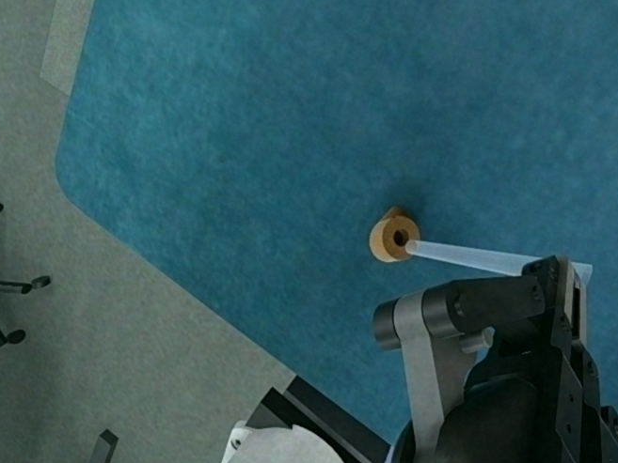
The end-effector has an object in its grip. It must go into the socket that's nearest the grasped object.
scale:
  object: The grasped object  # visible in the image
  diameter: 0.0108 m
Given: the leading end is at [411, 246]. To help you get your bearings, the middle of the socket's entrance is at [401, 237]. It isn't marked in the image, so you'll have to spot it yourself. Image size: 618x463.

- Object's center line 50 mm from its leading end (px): [440, 251]
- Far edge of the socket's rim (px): [409, 235]
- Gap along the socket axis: 10.1 mm
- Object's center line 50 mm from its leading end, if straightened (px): [442, 241]
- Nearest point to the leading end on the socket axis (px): [406, 236]
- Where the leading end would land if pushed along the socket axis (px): [405, 247]
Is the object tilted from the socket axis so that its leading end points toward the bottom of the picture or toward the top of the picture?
Up
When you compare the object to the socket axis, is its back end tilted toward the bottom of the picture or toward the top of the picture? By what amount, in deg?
Down, 8 degrees
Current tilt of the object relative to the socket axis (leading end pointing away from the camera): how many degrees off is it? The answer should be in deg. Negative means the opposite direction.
3
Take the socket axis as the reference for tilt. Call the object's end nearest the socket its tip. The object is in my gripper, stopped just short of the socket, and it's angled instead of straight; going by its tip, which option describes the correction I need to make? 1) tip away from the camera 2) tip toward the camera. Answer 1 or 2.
2
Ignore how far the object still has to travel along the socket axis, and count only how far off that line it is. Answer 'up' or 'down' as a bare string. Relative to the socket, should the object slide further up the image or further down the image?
up
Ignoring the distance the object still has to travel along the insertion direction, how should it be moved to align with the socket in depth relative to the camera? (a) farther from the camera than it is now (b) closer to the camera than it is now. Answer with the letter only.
b
